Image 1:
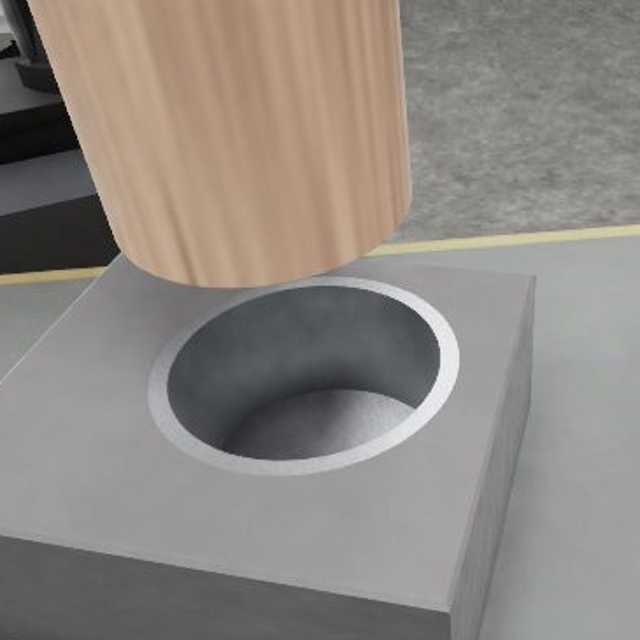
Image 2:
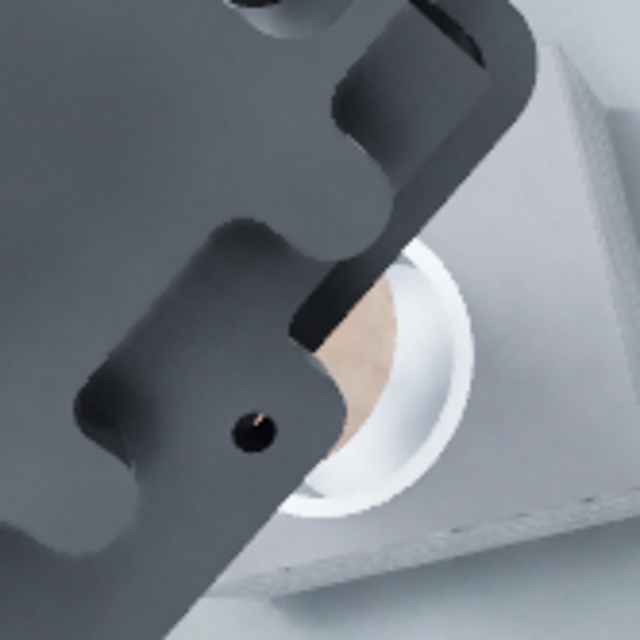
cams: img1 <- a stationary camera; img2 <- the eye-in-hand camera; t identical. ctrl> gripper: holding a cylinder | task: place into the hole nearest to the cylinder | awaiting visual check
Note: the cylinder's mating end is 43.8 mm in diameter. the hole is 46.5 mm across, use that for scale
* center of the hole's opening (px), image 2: (324,363)
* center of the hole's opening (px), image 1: (305,362)
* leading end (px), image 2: (263,340)
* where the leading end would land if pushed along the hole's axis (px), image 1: (297,355)
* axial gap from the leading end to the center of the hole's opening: 28.9 mm
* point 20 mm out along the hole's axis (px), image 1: (284,262)
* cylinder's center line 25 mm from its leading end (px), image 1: (227,27)
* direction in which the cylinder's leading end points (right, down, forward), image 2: [0.41, 0.19, 0.89]
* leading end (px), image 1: (265,203)
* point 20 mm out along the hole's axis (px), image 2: (275,343)
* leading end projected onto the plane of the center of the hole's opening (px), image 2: (336,369)
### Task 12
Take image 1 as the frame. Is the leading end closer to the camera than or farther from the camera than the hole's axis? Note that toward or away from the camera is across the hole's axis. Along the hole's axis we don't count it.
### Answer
farther
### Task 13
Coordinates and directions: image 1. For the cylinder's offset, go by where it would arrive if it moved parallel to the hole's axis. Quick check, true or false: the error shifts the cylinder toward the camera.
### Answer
False
